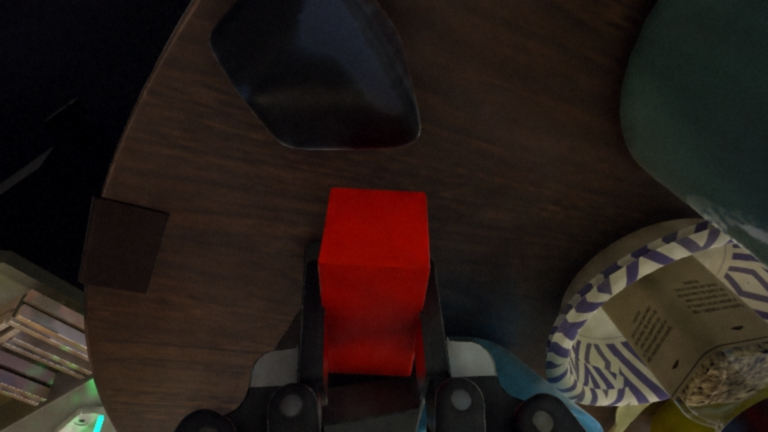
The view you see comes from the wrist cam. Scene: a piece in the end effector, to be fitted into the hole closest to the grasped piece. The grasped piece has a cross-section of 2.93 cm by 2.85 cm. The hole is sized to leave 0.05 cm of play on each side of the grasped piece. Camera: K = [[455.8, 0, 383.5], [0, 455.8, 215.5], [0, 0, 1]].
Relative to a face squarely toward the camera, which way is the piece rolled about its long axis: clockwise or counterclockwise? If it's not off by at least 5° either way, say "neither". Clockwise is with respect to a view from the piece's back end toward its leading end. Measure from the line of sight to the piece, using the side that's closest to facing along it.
neither
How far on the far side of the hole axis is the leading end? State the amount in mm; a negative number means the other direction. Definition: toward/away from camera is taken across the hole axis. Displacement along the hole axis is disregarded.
0
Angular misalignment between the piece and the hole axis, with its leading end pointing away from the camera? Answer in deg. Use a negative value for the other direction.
6
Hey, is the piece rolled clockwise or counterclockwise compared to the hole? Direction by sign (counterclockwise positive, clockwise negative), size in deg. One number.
-12
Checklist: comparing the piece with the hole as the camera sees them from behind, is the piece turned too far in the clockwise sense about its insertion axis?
Yes
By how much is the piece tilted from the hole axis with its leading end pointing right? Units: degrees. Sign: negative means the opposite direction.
0
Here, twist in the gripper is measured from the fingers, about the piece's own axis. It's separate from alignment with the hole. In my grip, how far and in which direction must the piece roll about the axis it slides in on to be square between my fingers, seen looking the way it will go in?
5° counterclockwise
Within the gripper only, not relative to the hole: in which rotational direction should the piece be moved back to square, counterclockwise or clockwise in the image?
Counterclockwise
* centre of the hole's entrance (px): (358, 345)
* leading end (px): (371, 337)
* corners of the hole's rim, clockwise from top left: (315, 317), (389, 308), (406, 376), (322, 388)
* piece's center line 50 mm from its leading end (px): (375, 246)
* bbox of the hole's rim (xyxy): [315, 308, 406, 388]
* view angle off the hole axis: 35°
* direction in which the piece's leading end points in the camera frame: [-0.04, 0.71, 0.70]
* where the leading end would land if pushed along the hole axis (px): (370, 345)
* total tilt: 6°
